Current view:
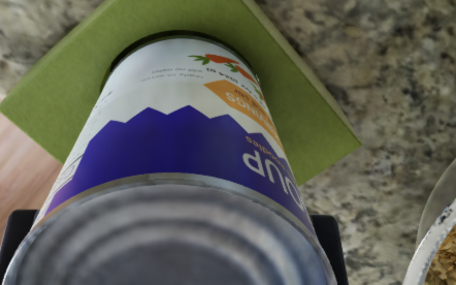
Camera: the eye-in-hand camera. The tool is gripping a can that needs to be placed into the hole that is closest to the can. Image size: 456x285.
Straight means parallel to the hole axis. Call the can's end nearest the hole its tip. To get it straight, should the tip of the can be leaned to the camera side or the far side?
Lean it 5° to the camera side.

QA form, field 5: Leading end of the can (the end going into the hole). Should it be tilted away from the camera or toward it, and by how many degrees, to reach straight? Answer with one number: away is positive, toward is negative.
-5°

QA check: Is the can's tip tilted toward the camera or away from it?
The tip is tilted 5° away from the camera.

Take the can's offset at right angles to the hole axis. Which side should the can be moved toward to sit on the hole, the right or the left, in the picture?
left

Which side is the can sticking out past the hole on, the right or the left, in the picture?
right

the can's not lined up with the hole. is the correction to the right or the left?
to the left
